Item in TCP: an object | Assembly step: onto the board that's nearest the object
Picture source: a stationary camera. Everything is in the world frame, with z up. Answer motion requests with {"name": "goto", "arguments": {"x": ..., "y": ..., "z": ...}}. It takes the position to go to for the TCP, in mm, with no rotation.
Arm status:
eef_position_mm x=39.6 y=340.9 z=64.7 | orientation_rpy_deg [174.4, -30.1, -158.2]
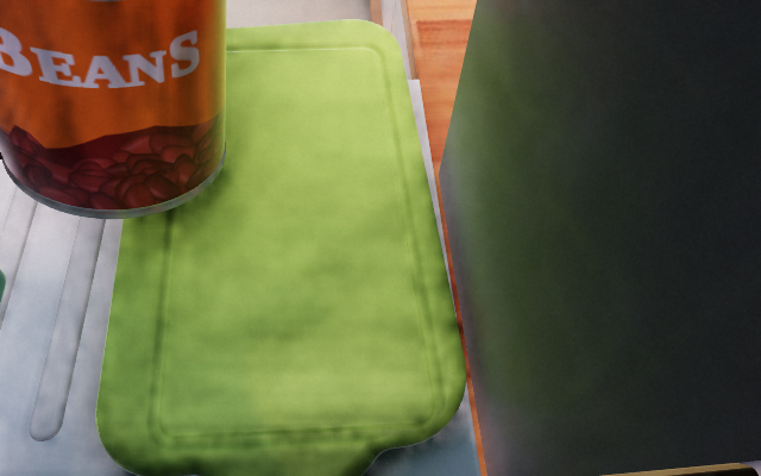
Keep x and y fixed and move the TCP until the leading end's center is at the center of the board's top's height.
{"name": "goto", "arguments": {"x": 39.6, "y": 340.9, "z": 54.2}}
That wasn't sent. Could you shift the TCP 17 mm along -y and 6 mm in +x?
{"name": "goto", "arguments": {"x": 45.6, "y": 323.9, "z": 64.7}}
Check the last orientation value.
[174.4, -30.1, -158.2]
